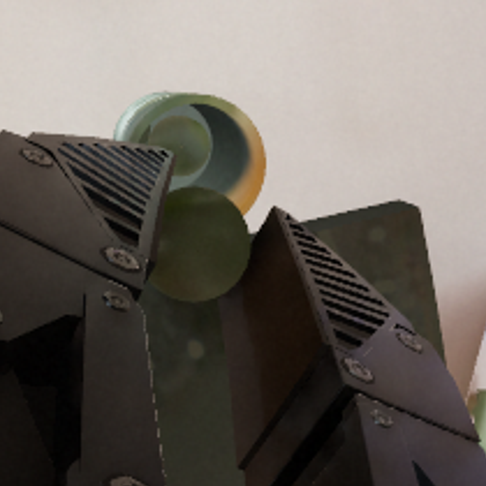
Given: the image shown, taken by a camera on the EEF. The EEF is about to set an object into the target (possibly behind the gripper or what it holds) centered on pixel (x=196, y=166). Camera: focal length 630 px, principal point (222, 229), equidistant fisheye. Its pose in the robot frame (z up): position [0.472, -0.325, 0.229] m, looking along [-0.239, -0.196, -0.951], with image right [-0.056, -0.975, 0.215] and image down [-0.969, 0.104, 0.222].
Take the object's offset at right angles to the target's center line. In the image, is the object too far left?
Yes
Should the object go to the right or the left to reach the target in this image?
The right
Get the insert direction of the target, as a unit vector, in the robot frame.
[0.00, 0.00, -1.00]
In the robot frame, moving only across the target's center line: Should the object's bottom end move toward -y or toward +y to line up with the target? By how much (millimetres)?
5.1 mm -y
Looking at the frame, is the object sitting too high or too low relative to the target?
Too low
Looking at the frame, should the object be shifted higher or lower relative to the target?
Higher
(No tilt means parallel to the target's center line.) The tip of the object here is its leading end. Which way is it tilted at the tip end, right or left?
right
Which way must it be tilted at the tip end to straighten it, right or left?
left
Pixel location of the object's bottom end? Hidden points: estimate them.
(193, 241)
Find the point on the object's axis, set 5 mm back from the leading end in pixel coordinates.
(193, 244)
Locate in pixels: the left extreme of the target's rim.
(132, 168)
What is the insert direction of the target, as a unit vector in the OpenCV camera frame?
[-0.21, -0.22, 0.95]
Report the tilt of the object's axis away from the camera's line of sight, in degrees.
8
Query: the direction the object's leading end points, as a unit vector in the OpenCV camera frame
[-0.01, -0.12, 0.99]
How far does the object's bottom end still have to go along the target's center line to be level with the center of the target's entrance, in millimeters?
Unclear when looking along the axis: probably 16 to 33 mm. A look from the side would settle it.
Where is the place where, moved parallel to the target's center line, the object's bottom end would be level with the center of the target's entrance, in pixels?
(181, 223)
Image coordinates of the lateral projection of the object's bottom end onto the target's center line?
(211, 177)
